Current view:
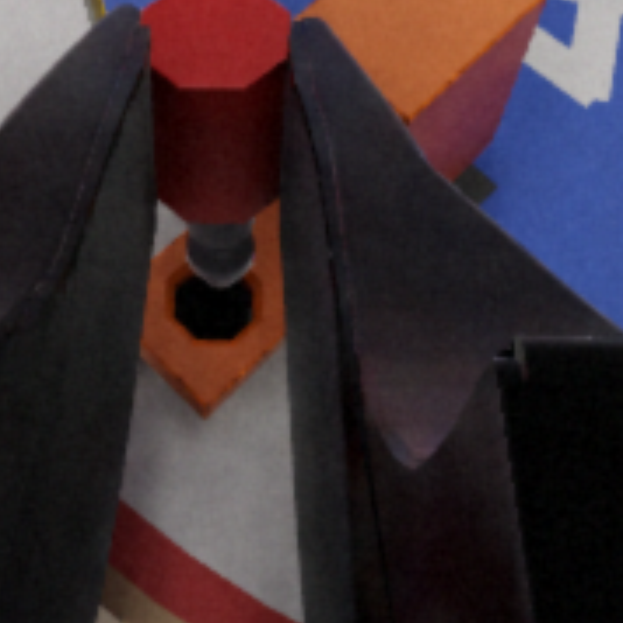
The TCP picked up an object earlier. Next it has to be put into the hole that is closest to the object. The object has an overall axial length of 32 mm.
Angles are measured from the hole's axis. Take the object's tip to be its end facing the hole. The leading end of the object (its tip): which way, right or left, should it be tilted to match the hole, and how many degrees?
Left, 7°
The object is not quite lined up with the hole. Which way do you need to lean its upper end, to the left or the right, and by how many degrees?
To the right, 7°
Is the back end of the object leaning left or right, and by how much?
Left, 7°
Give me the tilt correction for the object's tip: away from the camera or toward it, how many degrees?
Away from the camera, 11°
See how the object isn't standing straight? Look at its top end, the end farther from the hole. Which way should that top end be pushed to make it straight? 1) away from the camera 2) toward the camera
2
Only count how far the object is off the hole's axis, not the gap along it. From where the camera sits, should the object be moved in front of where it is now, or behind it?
behind
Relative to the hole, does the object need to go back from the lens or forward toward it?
Back from the lens, 2.2 mm.
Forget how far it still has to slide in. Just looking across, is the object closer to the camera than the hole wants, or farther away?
closer
